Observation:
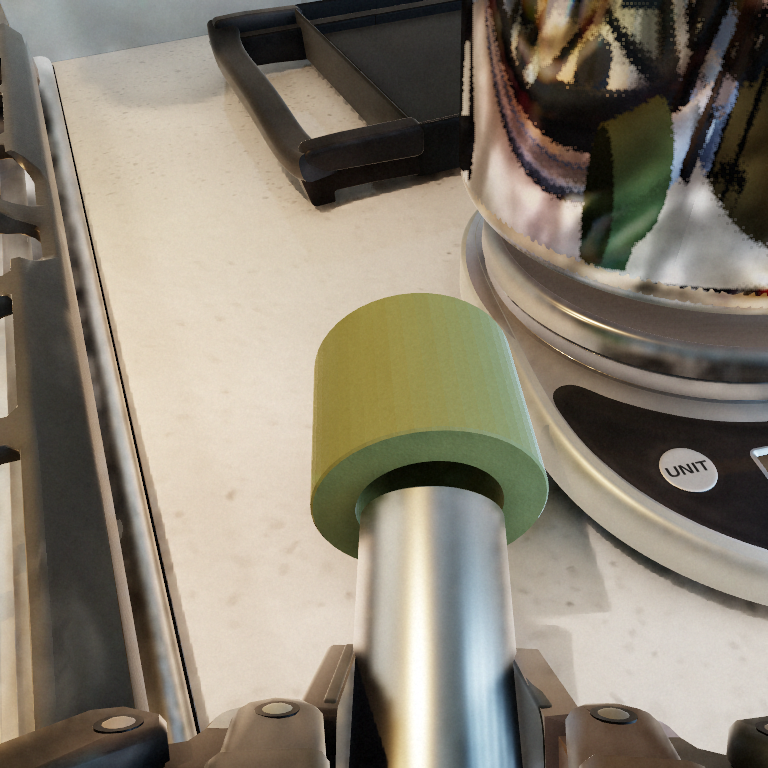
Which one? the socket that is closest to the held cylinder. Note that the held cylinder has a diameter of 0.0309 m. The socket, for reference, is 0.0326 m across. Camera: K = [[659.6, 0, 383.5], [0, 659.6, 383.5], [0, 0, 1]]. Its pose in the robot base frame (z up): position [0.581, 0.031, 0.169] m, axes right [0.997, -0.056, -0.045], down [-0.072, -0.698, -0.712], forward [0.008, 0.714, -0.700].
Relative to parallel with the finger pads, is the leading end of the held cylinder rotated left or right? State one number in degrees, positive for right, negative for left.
0
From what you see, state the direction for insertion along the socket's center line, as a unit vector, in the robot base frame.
[0.00, 1.00, 0.00]
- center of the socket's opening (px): [429, 508]
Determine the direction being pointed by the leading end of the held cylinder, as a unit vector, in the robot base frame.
[0.09, 0.99, 0.14]
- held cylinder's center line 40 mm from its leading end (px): [435, 725]
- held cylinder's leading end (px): [431, 520]
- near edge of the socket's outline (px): [423, 461]
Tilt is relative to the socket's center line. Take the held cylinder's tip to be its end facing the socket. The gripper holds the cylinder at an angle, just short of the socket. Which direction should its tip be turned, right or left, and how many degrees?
Left, 6 degrees
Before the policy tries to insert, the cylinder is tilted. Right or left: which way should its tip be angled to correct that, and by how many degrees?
Left, 6 degrees
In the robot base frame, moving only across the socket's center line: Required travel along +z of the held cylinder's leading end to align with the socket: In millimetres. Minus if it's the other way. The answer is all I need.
0.3
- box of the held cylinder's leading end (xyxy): [360, 485, 503, 549]
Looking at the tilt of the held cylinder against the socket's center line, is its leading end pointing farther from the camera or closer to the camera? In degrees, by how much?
closer, 8°
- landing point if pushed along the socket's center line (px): [430, 508]
